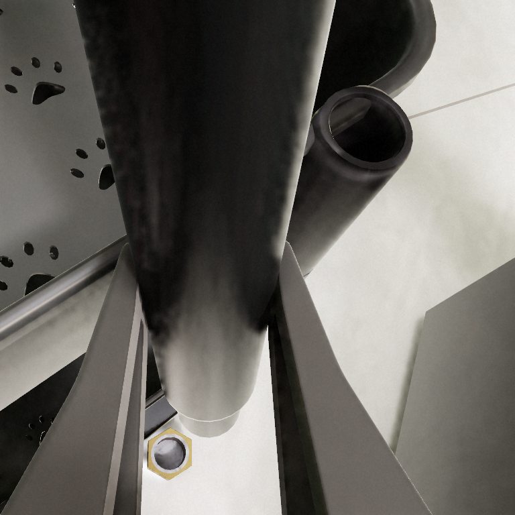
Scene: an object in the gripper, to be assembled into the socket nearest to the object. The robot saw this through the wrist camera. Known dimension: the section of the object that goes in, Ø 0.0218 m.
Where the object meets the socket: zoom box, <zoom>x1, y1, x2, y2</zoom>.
<zoom>50, 275, 290, 515</zoom>
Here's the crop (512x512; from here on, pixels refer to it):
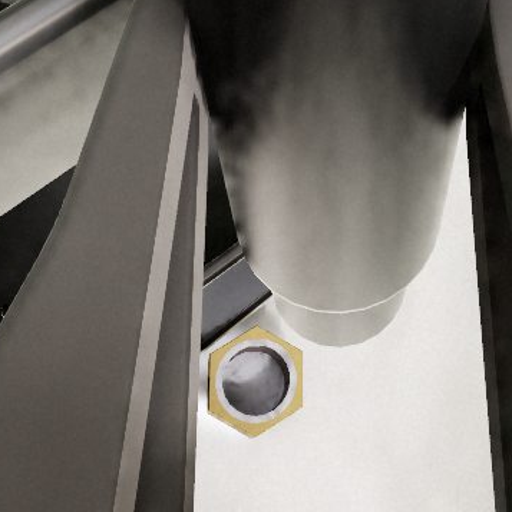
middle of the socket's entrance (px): [256, 380]
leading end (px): [339, 281]
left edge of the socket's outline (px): [222, 380]
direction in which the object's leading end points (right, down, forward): [-0.07, 0.50, 0.86]
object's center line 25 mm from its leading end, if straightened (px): [358, 259]
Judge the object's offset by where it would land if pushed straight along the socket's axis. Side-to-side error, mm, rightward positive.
-1.9 mm
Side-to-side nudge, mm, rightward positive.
1.9 mm
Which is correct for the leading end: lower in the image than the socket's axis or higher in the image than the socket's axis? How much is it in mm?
higher, 0.1 mm
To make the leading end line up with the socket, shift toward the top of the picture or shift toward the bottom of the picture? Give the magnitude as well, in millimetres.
down, 0.1 mm
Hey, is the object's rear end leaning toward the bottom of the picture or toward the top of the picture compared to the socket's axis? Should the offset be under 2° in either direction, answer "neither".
up
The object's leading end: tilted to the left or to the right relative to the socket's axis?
right
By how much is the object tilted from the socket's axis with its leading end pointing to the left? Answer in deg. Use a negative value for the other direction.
-6.6
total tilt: 11.2°
